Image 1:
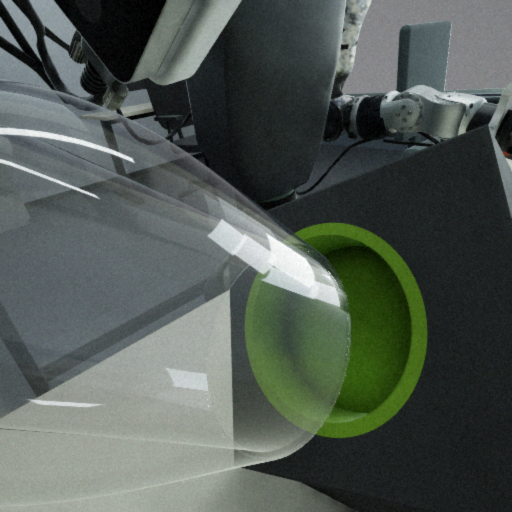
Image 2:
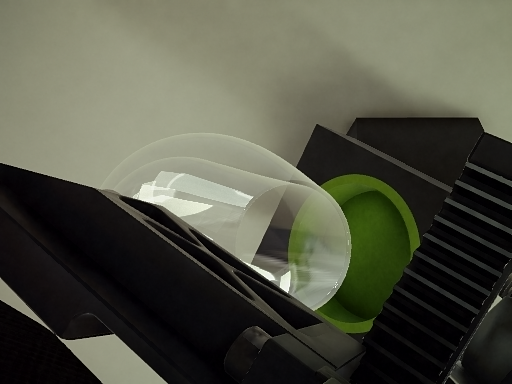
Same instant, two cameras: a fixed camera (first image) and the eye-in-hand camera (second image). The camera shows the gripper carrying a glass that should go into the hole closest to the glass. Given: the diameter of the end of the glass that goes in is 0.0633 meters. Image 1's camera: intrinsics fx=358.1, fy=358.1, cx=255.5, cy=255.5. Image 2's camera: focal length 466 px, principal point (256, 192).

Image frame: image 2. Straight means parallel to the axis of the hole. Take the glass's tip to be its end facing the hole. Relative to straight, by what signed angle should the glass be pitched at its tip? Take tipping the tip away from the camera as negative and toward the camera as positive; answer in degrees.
+13°

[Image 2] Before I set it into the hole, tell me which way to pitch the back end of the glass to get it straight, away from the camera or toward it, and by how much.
Away from the camera by 13°

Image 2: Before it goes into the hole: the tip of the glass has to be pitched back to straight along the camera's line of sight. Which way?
Toward the lens

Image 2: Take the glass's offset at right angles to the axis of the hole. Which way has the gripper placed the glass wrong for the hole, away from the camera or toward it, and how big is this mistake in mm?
Away from the camera, 7 mm.

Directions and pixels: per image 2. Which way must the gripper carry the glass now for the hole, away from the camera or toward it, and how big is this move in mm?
Toward the camera, 7 mm.

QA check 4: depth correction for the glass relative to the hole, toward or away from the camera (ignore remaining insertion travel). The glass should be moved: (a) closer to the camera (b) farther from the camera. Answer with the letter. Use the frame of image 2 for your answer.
a
